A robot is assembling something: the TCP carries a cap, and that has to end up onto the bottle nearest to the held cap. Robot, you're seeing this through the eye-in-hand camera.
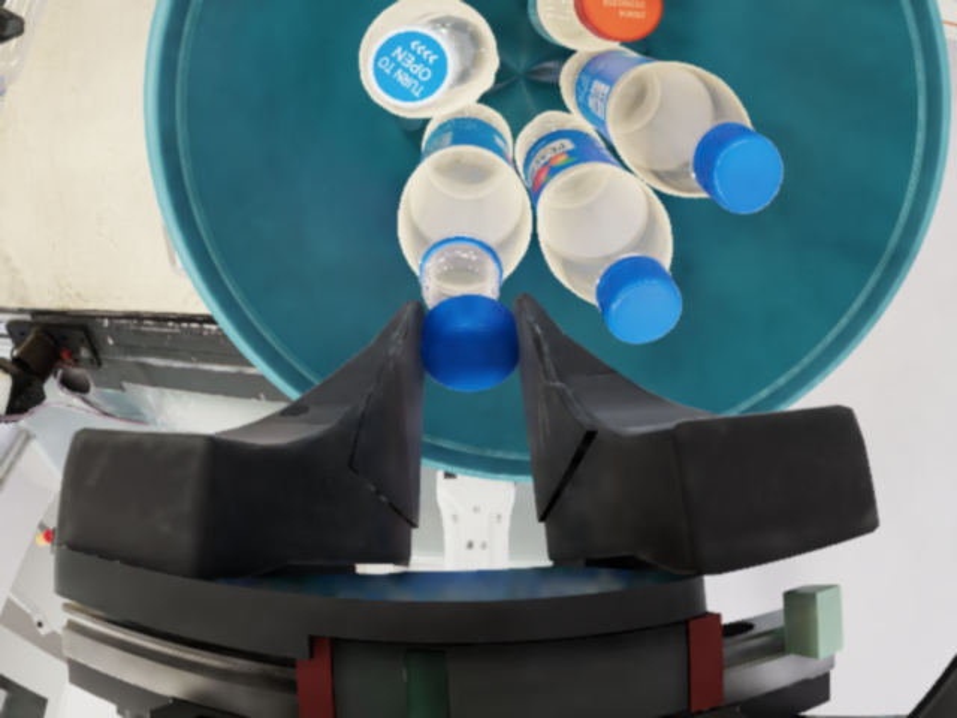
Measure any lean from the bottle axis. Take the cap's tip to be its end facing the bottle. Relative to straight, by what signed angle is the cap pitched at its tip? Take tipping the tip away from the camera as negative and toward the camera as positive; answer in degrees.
+4°
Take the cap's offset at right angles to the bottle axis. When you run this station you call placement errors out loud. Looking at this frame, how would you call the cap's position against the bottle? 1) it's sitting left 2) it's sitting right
2
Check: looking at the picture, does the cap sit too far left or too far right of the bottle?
Too far right
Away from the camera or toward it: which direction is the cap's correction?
Toward the camera.
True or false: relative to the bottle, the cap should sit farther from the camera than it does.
False
